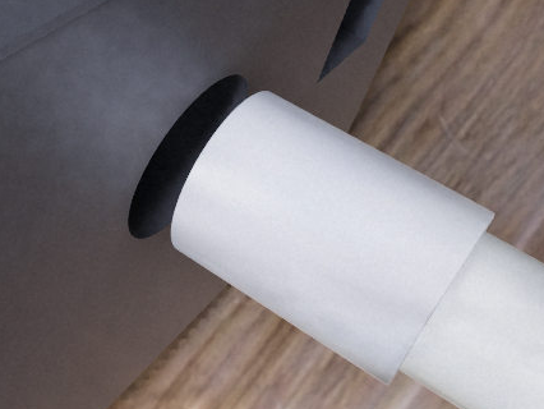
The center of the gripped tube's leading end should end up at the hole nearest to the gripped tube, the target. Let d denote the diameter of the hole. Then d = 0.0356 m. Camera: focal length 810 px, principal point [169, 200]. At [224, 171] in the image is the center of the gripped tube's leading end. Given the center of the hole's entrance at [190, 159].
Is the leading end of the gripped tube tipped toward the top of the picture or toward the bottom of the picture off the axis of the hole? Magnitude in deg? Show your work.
Leading end at [224, 171]
50 mm back along its center line: [474, 320]
If it were straight, that would be at [464, 334]
The difference has a component of 17.1 px toward the top of the picture
At about 6.08 px/mm, that's 17.1 / 6.08 = 2.8 mm
Its tail end leans asin(2.8 / 50) = 3° that way, so its leading end points toward the bottom of the picture
Answer: Down, 3 degrees
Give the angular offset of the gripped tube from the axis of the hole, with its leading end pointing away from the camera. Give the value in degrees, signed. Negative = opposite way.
2
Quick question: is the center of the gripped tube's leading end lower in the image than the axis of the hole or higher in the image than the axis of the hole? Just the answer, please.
Higher
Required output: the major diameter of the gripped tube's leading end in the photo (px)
183 px
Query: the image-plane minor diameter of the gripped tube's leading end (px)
55 px
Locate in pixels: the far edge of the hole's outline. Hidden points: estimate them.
[213, 174]
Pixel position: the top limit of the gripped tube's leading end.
[271, 93]
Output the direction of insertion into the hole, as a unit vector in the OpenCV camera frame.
[-0.78, -0.55, 0.31]
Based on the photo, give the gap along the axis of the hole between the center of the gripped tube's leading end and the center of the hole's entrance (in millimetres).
6.2 mm
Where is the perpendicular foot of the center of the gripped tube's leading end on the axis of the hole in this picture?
[217, 177]
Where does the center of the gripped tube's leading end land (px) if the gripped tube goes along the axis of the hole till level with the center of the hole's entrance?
[198, 154]
